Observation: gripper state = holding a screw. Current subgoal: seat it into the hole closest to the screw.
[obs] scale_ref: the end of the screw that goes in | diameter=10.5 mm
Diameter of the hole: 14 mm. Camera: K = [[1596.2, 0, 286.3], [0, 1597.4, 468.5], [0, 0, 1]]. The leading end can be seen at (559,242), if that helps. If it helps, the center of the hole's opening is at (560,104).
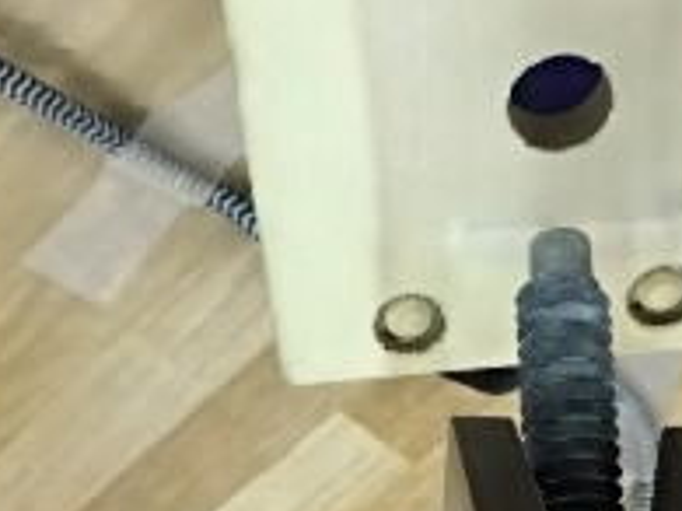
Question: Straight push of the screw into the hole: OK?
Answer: Not yet. Swing the screw's rear end 8.9° right and 23.1° towards the camera, pivoting on its leading end. Shift the screw 4.4 mm right. Then slide it straight in.
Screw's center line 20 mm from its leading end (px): (567,389)
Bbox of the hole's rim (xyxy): [508, 55, 613, 150]
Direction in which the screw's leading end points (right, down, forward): [0.03, -0.91, 0.42]
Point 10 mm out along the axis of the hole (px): (570,141)
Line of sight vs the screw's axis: 57.1°
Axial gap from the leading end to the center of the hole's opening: 30.1 mm
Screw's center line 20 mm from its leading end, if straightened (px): (582,339)
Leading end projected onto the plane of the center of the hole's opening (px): (530,121)
